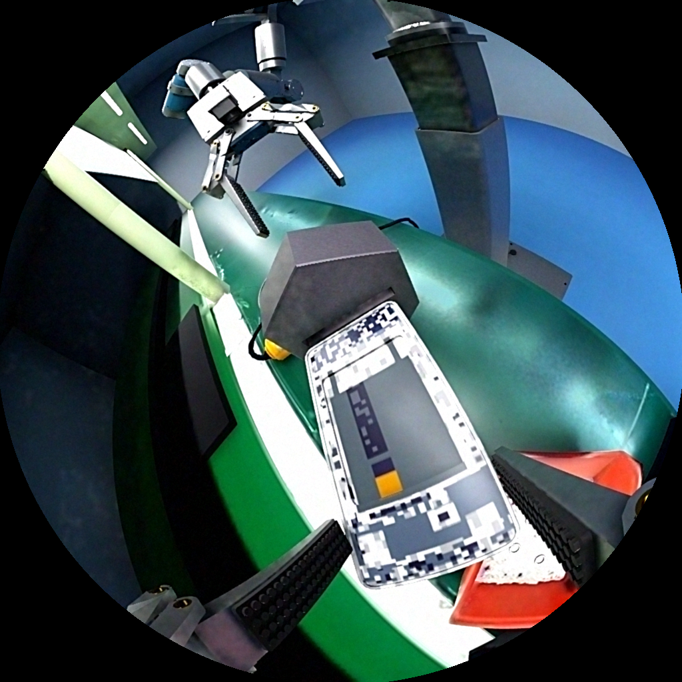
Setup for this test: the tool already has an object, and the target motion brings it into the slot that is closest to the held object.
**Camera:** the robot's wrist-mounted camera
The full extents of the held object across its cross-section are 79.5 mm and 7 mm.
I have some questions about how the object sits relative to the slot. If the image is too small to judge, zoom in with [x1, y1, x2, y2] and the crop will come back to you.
[160, 190, 560, 590]
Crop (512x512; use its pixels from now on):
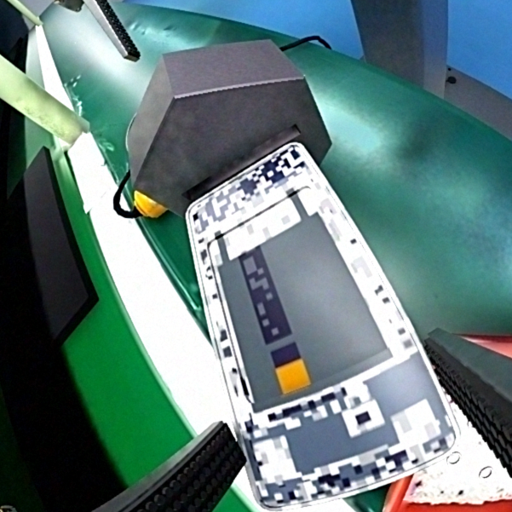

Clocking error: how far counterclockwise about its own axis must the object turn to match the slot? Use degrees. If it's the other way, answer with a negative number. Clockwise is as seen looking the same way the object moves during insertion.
1

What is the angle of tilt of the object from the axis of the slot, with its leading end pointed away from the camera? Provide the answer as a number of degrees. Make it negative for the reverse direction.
9

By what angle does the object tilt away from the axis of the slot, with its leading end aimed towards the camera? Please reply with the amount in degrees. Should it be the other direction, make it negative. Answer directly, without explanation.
-9

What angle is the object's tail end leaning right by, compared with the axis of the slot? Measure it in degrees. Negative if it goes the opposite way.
0
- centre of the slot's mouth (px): x=239, y=164
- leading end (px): x=241, y=177
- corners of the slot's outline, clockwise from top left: x=180, y=194, x=296, y=123, x=301, y=133, x=190, y=201
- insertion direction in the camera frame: [-0.29, -0.77, 0.56]
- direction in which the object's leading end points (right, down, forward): [-0.24, -0.69, 0.69]
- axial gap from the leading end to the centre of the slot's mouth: 9.6 mm
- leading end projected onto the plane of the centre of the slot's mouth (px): x=236, y=165
